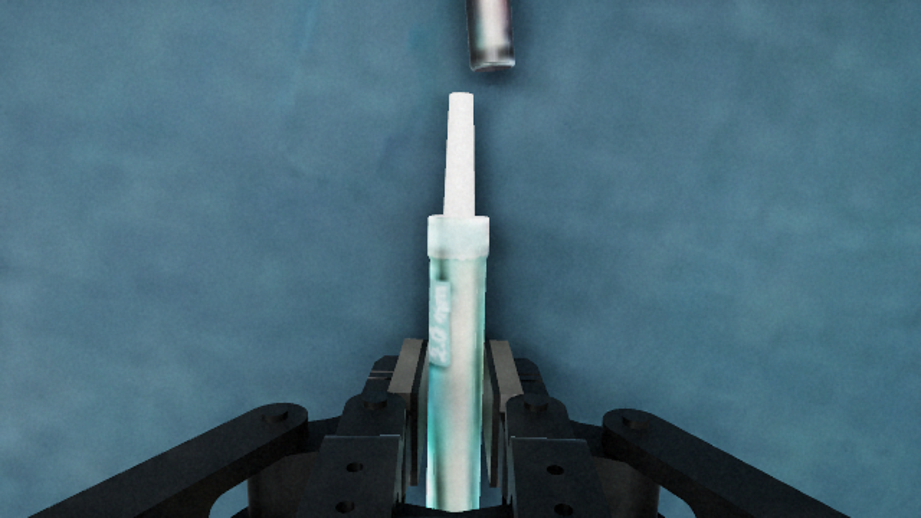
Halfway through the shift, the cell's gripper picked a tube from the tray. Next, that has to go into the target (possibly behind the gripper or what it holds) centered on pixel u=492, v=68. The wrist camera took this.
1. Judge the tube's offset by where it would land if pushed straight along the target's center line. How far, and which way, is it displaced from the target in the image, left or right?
8.3 mm left
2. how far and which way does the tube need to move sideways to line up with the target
8.3 mm right
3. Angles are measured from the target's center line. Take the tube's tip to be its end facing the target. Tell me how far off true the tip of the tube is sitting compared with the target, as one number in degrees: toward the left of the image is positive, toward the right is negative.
-6°
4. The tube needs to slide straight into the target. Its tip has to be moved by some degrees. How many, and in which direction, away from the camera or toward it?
4 degrees, toward the camera.
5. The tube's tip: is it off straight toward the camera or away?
Away, by 4°.
